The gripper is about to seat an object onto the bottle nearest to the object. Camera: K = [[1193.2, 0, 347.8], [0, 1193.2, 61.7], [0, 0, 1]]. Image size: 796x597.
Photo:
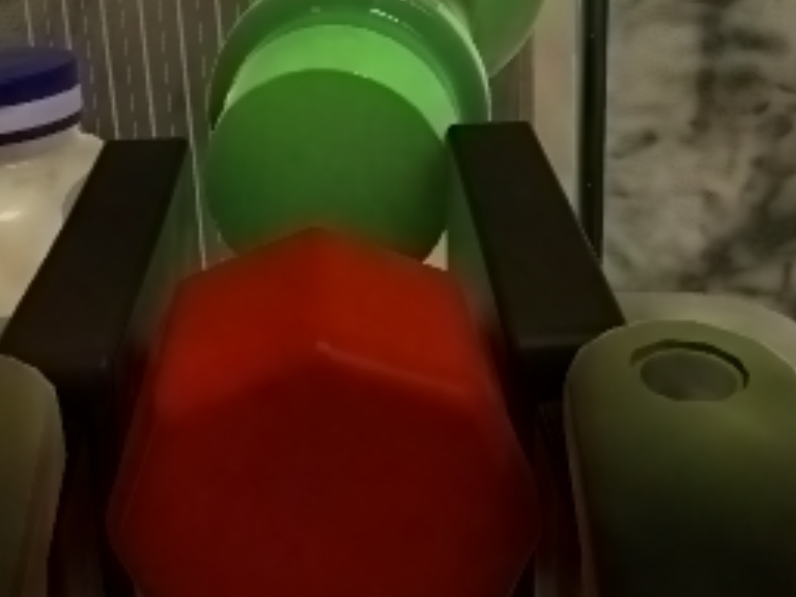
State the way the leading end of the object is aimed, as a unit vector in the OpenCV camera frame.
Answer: [-0.02, -0.30, 0.95]
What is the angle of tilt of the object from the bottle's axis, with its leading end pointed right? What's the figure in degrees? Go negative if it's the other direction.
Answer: -7.1
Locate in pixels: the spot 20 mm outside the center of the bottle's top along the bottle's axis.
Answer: [291, 302]
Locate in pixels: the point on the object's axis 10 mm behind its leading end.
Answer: [324, 501]
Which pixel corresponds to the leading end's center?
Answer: [323, 400]
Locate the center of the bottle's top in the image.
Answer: [326, 187]
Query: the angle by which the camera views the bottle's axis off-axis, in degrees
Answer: 25.0
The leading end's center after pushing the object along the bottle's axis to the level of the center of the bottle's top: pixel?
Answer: [364, 213]
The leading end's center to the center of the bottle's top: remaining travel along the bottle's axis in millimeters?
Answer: 28.2 mm
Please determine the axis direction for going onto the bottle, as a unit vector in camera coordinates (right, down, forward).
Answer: [0.11, -0.31, 0.95]
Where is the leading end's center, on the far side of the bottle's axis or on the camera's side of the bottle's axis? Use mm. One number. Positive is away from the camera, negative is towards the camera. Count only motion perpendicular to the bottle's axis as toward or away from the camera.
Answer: 1.5
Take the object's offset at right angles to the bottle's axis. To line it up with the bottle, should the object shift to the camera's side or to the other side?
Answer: the camera's side
